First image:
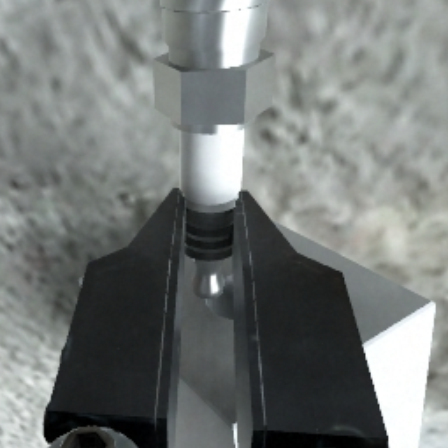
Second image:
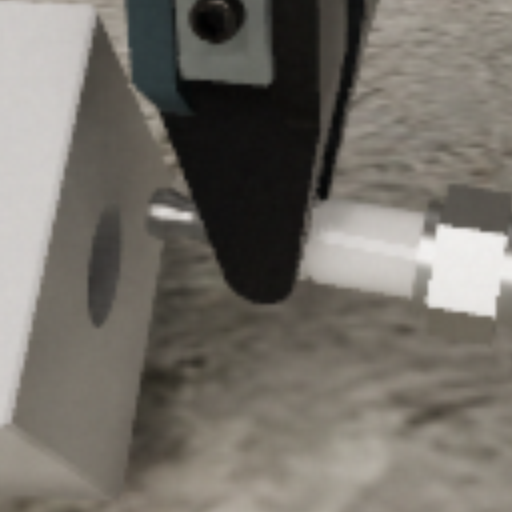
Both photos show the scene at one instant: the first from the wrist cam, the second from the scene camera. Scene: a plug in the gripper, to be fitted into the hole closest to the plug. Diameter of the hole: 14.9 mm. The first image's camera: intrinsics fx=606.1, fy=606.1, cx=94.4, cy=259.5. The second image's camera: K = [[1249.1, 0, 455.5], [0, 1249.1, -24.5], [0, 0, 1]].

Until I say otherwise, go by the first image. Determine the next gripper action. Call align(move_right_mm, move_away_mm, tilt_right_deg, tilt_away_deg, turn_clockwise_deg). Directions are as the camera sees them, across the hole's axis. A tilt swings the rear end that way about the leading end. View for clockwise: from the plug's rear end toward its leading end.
align(6.7, 3.0, -7, -2, 0)
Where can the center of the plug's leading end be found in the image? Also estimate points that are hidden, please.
(207, 290)
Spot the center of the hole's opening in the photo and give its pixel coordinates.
(243, 295)
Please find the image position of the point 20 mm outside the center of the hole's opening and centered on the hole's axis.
(235, 208)
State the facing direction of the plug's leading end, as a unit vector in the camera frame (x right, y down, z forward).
[0.08, 0.84, 0.53]
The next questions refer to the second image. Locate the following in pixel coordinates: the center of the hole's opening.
(105, 263)
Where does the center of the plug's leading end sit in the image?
(153, 212)
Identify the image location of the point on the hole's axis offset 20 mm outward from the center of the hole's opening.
(271, 272)
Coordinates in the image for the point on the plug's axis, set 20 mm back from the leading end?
(310, 237)
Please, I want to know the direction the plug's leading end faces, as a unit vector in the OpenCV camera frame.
[-0.99, -0.14, 0.09]
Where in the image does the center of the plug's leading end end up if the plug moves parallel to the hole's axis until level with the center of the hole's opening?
(118, 210)
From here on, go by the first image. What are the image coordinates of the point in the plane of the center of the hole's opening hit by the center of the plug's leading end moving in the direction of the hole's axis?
(210, 308)
